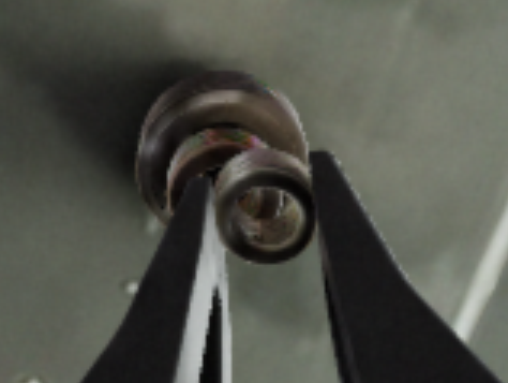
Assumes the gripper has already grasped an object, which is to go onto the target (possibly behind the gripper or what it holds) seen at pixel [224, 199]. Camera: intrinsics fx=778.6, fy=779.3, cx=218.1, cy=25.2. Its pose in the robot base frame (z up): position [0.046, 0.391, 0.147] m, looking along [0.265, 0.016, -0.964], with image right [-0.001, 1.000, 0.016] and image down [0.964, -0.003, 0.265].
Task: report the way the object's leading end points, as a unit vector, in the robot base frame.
[0.00, 0.06, -1.00]
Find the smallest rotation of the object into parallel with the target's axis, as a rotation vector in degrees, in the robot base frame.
[-4, 0, 0]
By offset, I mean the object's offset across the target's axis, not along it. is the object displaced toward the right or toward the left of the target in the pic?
toward the right
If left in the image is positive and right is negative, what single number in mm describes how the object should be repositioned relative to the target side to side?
+6.5 mm
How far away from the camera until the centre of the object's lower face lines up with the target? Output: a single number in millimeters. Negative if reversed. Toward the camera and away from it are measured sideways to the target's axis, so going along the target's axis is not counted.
1.7
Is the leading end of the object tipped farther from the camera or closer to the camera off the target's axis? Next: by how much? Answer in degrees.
Farther, 1°
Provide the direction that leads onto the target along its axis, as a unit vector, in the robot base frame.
[0.00, 0.00, -1.00]
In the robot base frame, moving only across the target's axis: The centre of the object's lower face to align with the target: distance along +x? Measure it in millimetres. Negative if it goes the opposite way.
2.3
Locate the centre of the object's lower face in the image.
[264, 192]
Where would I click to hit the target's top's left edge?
[166, 204]
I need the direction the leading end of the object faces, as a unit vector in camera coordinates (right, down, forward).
[0.05, -0.26, 0.96]
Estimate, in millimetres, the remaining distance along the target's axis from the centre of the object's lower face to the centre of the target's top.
2.2 mm
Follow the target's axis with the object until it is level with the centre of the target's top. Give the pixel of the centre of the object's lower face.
[263, 185]
